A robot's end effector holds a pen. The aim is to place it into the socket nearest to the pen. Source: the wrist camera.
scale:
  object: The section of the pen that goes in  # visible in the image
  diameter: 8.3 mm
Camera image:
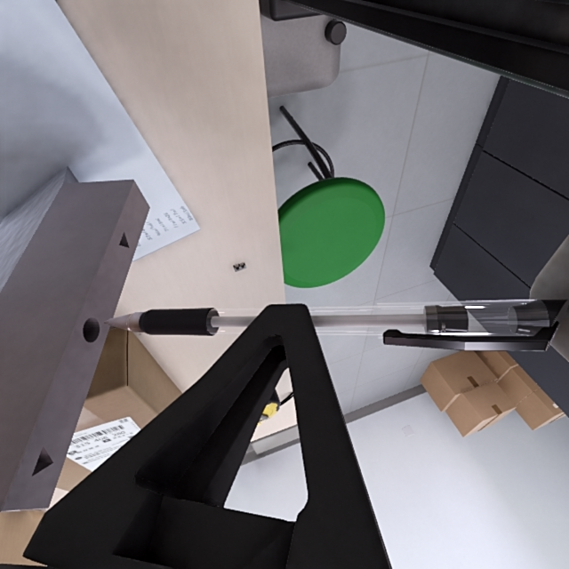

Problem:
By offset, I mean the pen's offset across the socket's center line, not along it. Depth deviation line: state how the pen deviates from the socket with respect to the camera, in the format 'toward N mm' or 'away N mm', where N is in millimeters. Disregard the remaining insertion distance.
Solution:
toward 7.1 mm

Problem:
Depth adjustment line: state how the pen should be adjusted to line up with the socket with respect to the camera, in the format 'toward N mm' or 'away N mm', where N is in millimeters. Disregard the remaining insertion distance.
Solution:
away 7.1 mm

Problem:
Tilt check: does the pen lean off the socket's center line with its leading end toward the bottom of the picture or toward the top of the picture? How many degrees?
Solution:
up, 1°

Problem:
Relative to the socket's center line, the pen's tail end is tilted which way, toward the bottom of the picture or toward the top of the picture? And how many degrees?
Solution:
down, 1°

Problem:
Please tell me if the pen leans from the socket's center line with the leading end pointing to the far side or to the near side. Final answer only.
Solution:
far side

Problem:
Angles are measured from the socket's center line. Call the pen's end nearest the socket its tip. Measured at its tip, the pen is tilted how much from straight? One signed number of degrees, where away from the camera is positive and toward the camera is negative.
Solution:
+14°

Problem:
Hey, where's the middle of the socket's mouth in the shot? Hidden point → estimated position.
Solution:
(91, 330)

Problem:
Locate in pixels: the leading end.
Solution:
(104, 322)

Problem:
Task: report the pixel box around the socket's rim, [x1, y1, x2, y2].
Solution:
[82, 317, 99, 342]

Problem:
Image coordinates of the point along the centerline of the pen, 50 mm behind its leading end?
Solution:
(206, 321)

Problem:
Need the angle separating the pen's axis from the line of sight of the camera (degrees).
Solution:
43°

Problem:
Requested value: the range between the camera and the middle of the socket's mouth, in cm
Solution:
17.1 cm

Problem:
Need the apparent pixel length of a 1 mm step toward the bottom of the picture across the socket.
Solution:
2.2

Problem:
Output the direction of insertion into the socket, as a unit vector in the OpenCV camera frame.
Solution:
[-1.00, 0.03, 0.08]

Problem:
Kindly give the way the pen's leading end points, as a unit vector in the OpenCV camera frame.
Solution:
[-0.95, 0.04, 0.31]

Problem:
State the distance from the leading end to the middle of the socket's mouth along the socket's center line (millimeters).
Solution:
10.9 mm

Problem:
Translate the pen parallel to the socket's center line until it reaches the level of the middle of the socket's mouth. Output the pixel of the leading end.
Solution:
(80, 322)
